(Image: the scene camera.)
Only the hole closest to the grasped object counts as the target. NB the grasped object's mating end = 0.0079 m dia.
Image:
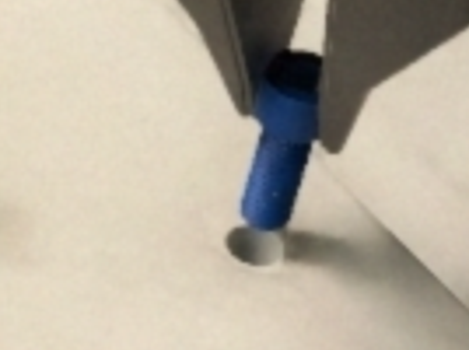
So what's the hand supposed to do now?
Shift the grasped object 0.21 cm toward the camera. Then push it straight in.
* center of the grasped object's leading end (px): [264, 213]
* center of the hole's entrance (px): [254, 245]
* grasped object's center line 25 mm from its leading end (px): [300, 90]
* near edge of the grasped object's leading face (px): [259, 230]
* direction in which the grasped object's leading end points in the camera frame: [-0.17, 0.74, 0.66]
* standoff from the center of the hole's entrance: 0.50 cm
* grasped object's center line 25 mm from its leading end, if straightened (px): [302, 89]
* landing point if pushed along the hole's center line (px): [257, 236]
